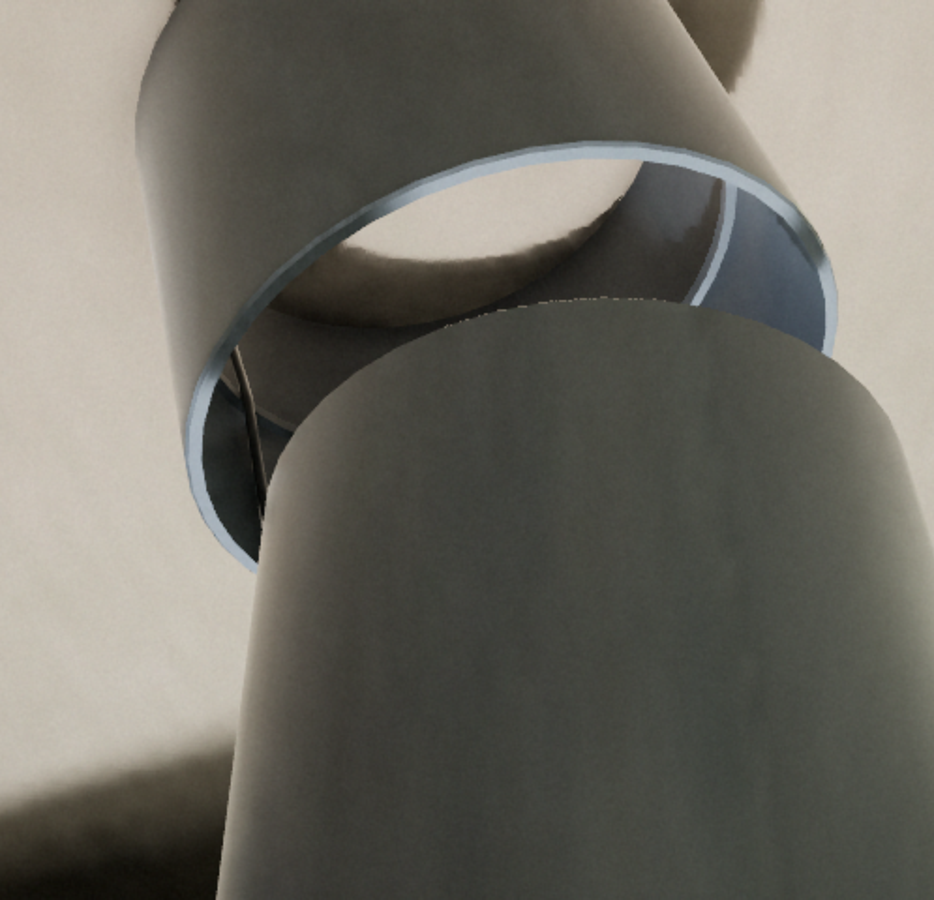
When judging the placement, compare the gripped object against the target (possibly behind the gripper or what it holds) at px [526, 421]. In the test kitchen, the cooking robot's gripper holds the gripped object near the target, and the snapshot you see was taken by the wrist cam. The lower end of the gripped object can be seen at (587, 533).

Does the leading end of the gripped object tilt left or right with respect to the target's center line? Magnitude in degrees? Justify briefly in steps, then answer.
Leading end at (587, 533)
30 mm back along its center line: (609, 776)
If it were straight, that would be at (682, 773)
The difference has a component of 68.8 px left
At about 10.4 px/mm, that's 68.8 / 10.4 = 6.6 mm
Its tail end leans asin(6.6 / 30) = 13° that way, so its leading end points right
Final answer: right, 13°
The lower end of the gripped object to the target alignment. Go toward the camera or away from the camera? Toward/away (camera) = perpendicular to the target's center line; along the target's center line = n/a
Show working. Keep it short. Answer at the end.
Leading end at (587, 533), target at (526, 421)
Gap along the axis ≈ 30.4 mm
Pushed straight in, it lands at (512, 343)
Its miss has a component of 77.6 px toward the camera
Scale that way ≈ 5.03 px/mm
Offset = 77.6 / 5.03 = 15.4 mm
Final answer: away
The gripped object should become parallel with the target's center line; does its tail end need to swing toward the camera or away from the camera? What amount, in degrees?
away, 7°
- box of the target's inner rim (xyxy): [202, 158, 826, 611]
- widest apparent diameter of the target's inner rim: 650 px
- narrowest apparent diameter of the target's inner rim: 414 px
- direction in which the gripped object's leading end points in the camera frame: [-0.03, -0.73, 0.68]
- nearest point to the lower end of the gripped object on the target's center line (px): (597, 605)
